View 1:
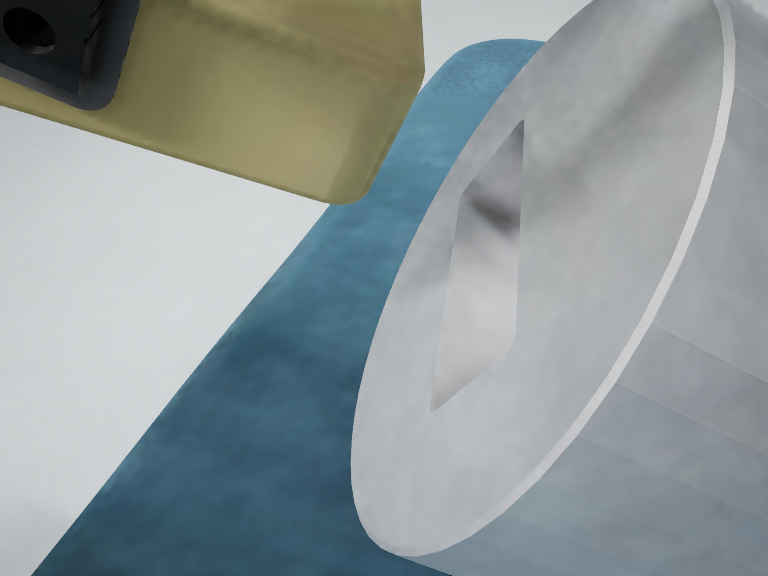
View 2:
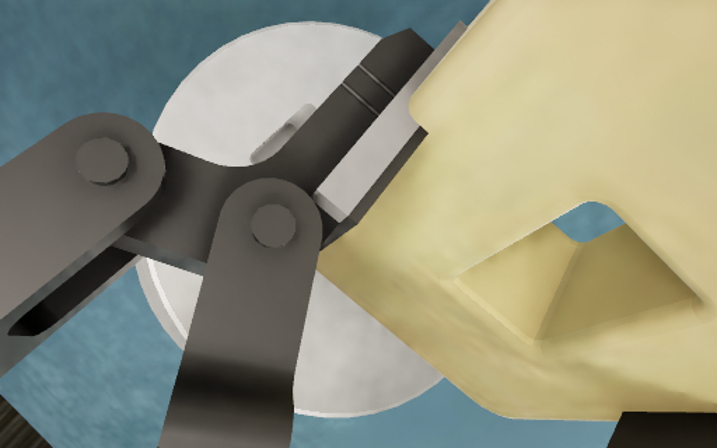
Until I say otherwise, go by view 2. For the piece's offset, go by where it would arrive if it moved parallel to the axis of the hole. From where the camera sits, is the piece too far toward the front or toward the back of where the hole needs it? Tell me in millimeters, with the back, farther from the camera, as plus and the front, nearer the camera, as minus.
-6.0 mm
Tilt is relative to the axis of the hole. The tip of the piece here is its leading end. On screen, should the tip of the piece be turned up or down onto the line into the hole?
up
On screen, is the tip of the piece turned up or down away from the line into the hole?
down
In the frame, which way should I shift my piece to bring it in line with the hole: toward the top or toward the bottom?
top
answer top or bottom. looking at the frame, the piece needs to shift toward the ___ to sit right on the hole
top
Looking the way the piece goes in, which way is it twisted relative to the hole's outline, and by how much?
Counterclockwise, 2.9°
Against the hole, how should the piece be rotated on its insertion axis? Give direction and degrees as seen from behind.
Clockwise 2.9°
